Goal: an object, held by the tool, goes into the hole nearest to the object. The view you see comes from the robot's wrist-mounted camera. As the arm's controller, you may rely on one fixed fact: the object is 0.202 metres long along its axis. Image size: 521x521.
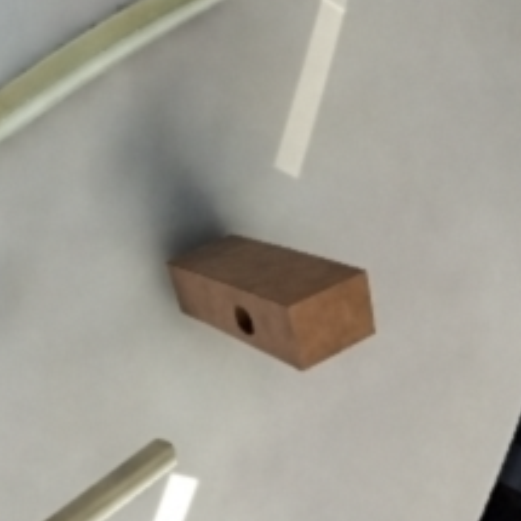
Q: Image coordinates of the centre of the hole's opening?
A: [243, 320]
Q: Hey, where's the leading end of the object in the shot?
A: [167, 449]
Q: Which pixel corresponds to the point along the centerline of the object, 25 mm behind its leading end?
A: [82, 514]
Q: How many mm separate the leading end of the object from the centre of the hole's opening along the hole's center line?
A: 32.3 mm
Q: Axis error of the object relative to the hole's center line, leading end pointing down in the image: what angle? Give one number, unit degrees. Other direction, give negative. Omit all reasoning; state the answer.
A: -6
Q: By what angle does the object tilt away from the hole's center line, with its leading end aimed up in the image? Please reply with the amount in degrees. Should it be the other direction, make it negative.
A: 6
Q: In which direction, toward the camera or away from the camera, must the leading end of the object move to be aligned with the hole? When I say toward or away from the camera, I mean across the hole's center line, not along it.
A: away
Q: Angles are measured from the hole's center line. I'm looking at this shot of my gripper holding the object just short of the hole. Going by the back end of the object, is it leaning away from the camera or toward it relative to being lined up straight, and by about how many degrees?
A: Toward the camera, 16°
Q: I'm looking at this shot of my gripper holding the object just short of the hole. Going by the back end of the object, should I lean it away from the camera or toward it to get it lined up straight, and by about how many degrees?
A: Away from the camera, 16°
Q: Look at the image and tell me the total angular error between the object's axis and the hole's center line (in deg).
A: 17°
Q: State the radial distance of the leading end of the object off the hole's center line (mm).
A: 18.2 mm
